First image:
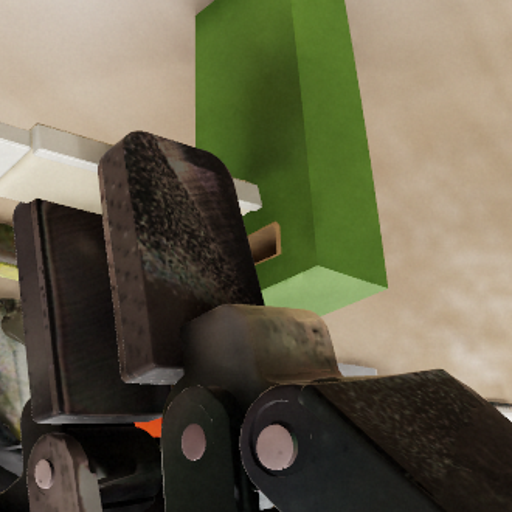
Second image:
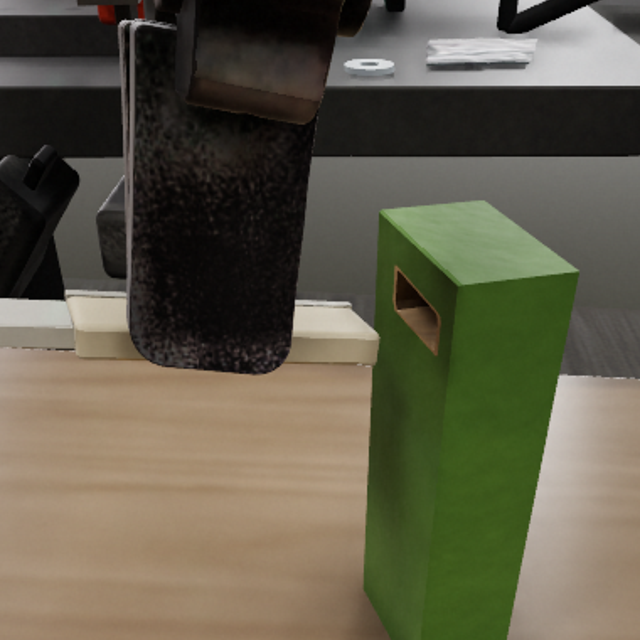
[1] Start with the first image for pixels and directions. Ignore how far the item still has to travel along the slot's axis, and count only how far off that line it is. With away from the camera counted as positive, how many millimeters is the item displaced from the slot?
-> -1 mm
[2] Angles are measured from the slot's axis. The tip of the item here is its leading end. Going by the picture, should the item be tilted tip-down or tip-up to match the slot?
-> tip-down
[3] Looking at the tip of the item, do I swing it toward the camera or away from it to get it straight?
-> Toward
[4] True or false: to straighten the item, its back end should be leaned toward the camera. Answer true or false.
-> false
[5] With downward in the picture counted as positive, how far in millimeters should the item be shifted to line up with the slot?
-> +6 mm
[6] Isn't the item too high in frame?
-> Yes
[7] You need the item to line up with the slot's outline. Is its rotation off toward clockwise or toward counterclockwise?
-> It's off toward counterclockwise.
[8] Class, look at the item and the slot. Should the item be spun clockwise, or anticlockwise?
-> clockwise
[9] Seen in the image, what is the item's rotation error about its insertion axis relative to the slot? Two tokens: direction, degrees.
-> anticlockwise 6
